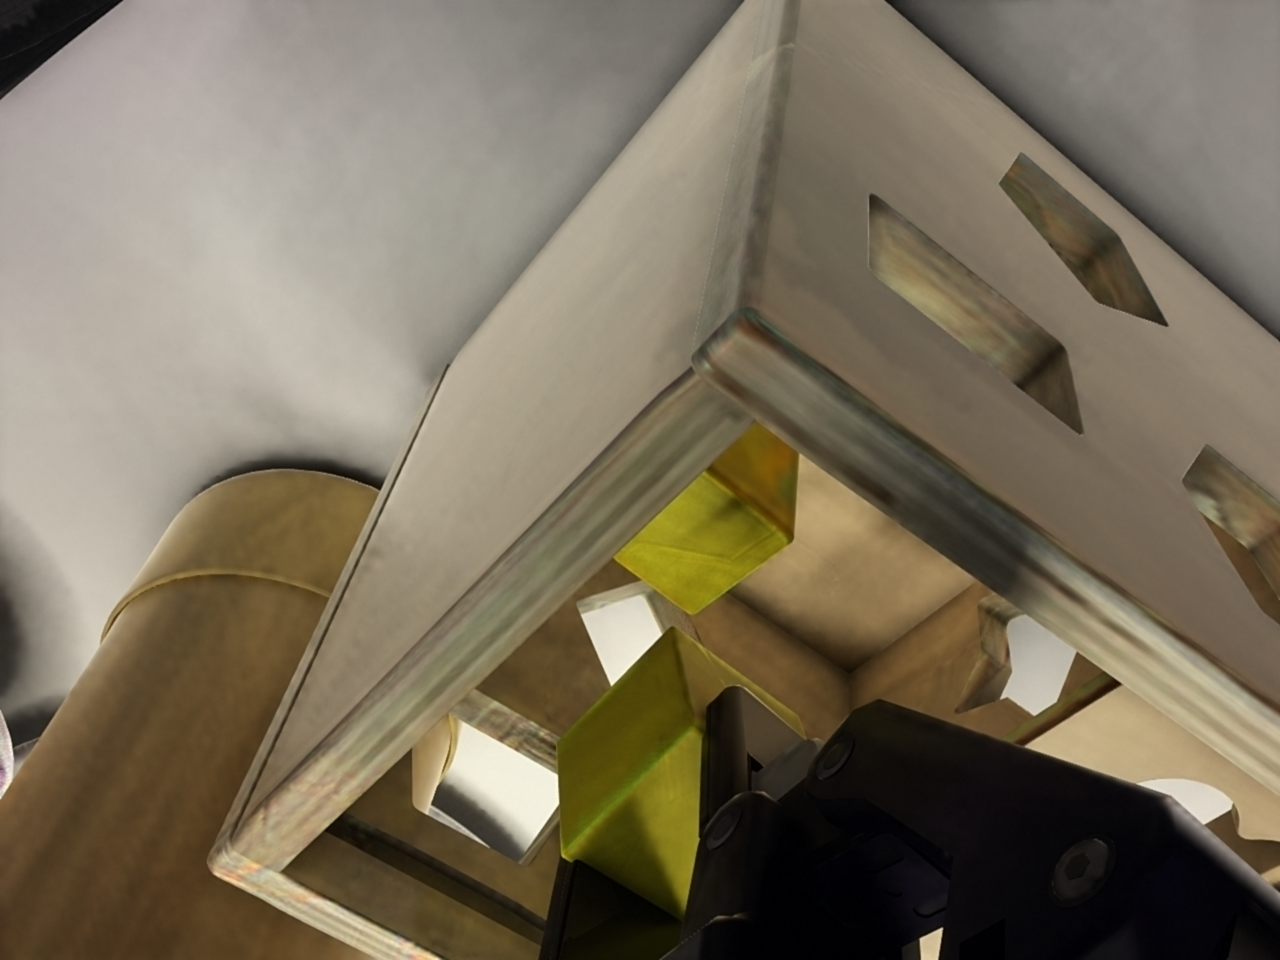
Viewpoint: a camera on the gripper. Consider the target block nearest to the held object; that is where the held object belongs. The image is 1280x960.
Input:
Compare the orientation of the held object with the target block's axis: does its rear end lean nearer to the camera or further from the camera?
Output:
Nearer
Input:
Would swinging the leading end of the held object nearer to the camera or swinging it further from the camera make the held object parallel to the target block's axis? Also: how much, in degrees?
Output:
14.6° nearer
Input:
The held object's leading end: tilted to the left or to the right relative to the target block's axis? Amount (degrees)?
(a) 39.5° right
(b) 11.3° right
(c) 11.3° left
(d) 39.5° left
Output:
c
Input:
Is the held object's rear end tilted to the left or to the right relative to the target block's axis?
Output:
Right
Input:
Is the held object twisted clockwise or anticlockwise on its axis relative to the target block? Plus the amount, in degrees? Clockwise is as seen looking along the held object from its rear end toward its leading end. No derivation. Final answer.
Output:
0.6° clockwise
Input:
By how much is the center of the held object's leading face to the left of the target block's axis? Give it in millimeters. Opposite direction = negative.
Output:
-4
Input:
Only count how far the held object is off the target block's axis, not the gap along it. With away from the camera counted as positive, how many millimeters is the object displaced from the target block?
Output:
7 mm
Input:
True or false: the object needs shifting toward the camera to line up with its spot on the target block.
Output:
True
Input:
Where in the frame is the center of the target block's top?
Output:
(686, 539)
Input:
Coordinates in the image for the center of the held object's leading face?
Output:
(677, 729)
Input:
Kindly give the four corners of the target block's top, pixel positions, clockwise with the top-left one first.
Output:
(577, 536), (680, 450), (797, 542), (691, 620)
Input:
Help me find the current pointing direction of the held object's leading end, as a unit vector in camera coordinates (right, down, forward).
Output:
[-0.09, -0.42, 0.90]
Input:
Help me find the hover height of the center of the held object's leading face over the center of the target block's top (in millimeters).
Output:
39
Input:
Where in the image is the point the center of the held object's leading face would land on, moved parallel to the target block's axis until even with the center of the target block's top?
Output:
(701, 571)
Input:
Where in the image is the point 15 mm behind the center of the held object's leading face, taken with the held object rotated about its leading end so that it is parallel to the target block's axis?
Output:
(666, 801)
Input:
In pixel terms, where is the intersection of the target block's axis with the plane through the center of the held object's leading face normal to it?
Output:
(659, 695)
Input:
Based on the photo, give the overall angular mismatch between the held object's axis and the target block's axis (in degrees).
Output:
18.4
